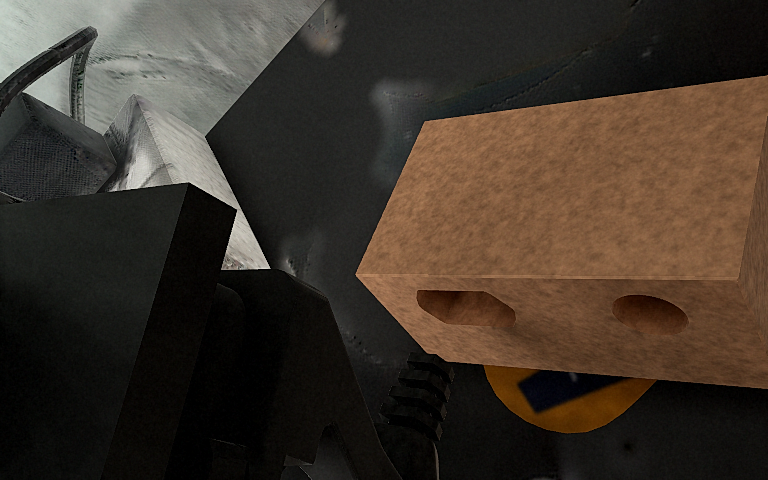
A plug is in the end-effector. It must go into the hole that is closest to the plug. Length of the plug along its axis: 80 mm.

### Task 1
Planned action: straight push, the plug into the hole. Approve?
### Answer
Not yet. Move the plug 3 mm right. Then guide it straight in.
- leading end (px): (432, 363)
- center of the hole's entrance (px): (464, 308)
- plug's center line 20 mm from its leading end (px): (402, 444)
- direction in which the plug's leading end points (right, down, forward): [0.35, -0.80, 0.49]
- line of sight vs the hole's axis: 63.6 deg
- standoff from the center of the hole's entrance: 16 mm
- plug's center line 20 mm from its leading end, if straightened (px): (401, 445)
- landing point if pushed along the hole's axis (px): (454, 305)
